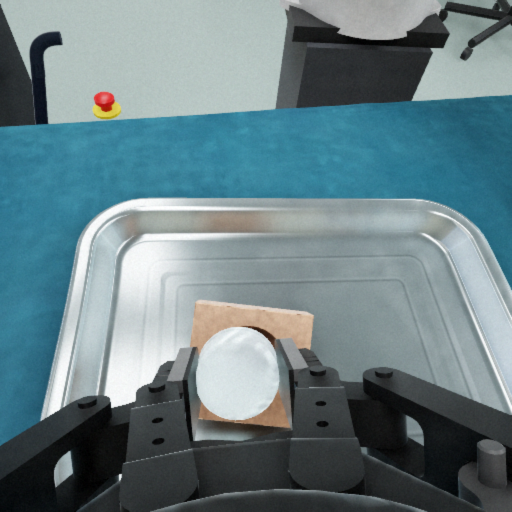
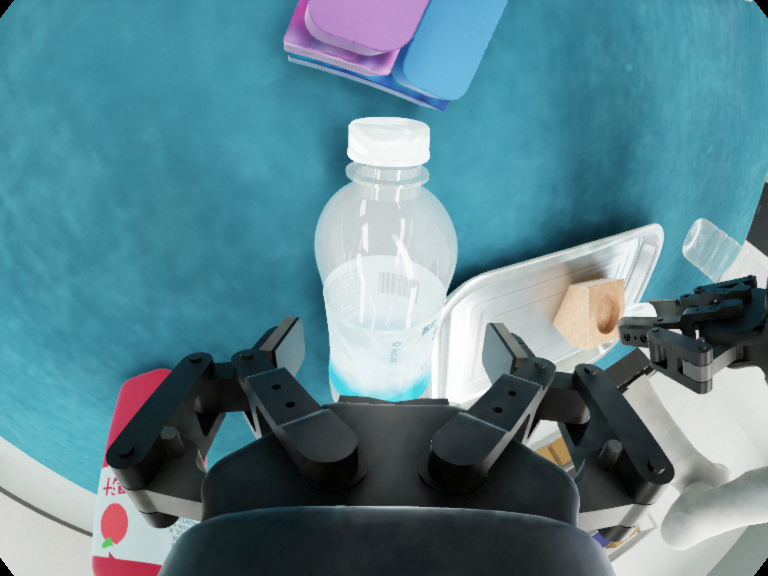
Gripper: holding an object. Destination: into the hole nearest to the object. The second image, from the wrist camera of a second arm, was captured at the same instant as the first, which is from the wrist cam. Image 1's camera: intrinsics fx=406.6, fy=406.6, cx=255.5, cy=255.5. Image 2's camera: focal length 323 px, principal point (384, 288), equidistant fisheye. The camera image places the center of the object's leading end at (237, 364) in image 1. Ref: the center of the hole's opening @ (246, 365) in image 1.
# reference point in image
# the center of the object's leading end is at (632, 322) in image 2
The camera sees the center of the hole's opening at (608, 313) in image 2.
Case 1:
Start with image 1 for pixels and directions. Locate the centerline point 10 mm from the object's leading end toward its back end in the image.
(238, 374)
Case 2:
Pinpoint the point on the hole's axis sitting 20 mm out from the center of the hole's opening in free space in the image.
(247, 375)
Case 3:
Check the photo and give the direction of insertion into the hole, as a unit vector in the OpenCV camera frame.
[-0.04, 0.04, 1.00]
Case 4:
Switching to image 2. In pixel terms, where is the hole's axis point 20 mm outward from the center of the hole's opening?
(626, 316)
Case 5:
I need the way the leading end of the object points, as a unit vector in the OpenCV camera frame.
[-0.18, 0.06, 0.98]
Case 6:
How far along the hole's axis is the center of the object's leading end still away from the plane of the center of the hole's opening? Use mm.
24.4 mm
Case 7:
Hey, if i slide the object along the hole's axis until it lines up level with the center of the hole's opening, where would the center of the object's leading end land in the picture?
(611, 318)
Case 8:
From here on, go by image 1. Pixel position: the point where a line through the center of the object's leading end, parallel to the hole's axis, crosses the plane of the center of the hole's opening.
(237, 352)
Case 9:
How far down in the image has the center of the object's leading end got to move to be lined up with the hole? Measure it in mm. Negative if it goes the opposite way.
5.7
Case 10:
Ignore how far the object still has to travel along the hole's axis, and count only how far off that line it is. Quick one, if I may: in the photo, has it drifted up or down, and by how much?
Up, 5.7 mm
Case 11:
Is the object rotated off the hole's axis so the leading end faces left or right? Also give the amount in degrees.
2° left
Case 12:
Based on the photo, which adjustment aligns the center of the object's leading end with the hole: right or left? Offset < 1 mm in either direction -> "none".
right
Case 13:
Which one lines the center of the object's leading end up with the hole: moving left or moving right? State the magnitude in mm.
4.2 mm right
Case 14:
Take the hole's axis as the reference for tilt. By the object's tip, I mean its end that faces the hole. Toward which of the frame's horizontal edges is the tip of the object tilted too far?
Toward the top edge
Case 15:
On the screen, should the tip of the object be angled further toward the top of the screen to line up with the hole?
No
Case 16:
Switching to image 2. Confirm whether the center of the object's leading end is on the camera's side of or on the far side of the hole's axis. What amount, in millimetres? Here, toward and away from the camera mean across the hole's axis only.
6.0 mm to the far side
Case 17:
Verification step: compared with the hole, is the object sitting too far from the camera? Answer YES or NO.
YES
